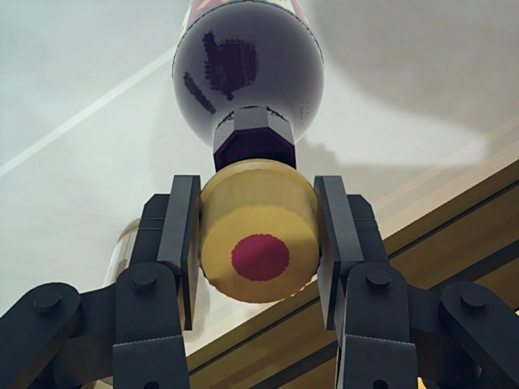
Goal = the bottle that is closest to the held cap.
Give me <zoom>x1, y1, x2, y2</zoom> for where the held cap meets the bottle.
<zoom>140, 60, 360, 280</zoom>
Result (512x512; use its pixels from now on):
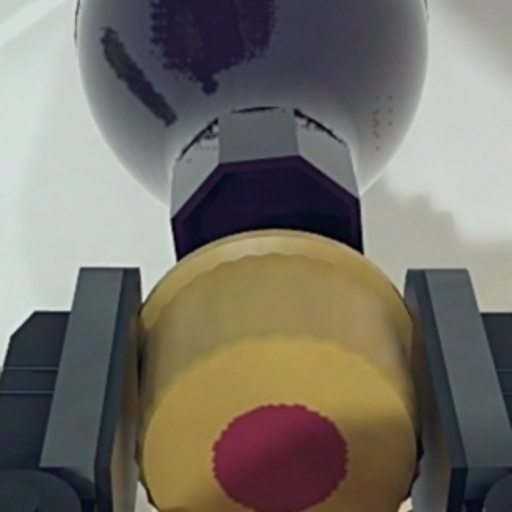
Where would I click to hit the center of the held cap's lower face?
(273, 358)
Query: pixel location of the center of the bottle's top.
(269, 245)
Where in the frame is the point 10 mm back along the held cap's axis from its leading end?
(276, 406)
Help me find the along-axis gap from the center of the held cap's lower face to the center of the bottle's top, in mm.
23 mm
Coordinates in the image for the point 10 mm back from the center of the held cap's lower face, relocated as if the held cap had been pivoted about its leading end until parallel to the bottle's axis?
(276, 407)
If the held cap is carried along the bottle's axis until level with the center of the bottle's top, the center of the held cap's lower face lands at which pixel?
(267, 262)
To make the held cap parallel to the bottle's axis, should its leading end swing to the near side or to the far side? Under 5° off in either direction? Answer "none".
none
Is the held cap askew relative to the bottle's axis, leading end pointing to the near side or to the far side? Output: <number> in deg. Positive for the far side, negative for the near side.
0
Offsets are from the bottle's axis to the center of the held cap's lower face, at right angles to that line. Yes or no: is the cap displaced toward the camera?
No
